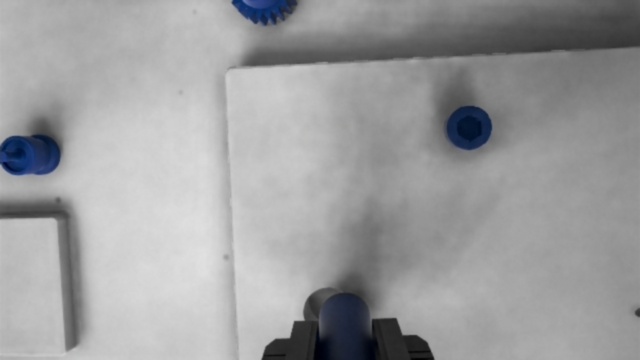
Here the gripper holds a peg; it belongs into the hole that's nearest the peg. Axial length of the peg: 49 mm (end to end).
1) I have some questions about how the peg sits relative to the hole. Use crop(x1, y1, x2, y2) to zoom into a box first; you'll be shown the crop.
crop(280, 220, 420, 360)
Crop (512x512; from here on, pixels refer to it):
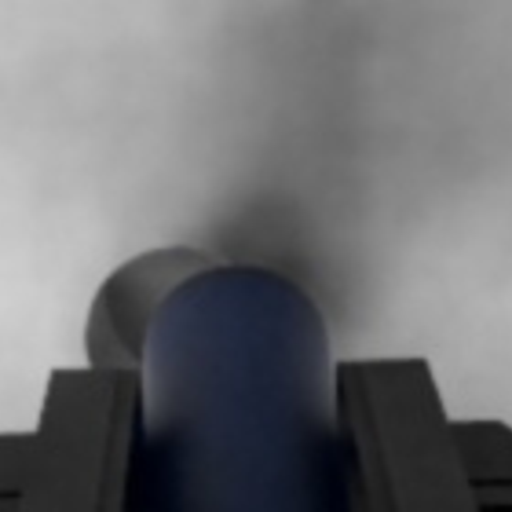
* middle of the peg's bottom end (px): (236, 349)
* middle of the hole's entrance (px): (179, 340)
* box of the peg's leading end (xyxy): [144, 263, 329, 434]
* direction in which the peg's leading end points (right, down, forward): [0.02, -0.21, 0.98]
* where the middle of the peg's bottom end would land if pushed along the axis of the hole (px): (238, 338)
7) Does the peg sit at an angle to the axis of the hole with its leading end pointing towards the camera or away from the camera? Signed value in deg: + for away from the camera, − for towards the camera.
-7
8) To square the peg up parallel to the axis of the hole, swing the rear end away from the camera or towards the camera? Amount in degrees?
towards, 7 deg
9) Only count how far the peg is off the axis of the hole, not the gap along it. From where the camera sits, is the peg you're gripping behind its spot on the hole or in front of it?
In front
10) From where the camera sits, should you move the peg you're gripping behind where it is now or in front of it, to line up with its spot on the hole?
Behind
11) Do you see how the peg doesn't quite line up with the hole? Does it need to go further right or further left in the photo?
It needs to go further left.
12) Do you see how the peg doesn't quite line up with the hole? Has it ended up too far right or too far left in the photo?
It's ended up too far right.
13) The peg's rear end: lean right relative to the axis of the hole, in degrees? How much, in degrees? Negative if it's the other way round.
6
